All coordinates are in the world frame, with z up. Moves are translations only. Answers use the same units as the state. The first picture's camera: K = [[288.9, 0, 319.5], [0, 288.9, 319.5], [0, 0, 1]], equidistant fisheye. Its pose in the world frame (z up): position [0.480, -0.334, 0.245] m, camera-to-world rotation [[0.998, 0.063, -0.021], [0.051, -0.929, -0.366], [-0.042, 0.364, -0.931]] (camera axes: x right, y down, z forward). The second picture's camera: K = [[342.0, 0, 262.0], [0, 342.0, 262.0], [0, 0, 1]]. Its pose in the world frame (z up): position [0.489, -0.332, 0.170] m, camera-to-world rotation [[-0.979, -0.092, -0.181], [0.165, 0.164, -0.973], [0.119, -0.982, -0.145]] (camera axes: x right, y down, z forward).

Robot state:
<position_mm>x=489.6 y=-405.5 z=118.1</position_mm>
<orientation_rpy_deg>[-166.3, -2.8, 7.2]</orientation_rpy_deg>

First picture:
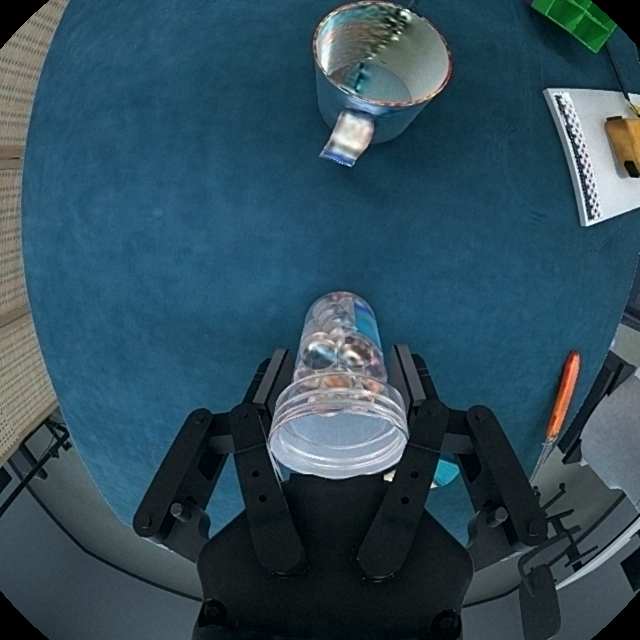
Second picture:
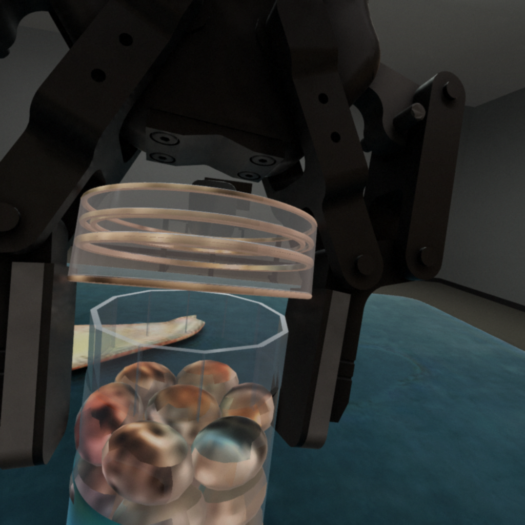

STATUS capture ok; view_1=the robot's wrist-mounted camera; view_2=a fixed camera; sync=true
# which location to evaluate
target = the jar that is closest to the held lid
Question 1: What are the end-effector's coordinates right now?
x=489.6 y=-405.5 z=118.1
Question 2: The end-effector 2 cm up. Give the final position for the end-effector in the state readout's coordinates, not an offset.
x=489.6 y=-405.5 z=138.1
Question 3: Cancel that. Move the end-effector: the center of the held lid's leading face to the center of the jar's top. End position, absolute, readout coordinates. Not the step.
x=489.5 y=-410.2 z=111.0
